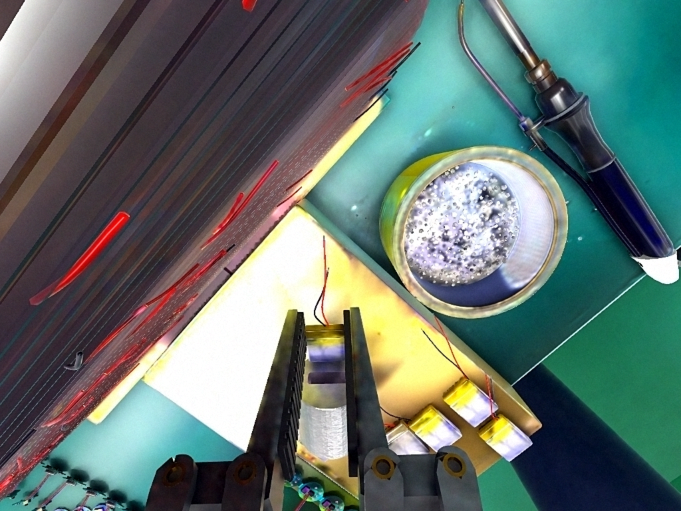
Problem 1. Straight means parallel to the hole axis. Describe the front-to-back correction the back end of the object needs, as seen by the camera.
Leaning away from the camera
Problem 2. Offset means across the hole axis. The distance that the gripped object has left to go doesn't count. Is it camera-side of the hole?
No.
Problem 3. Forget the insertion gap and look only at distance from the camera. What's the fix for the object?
Move it toward the camera.
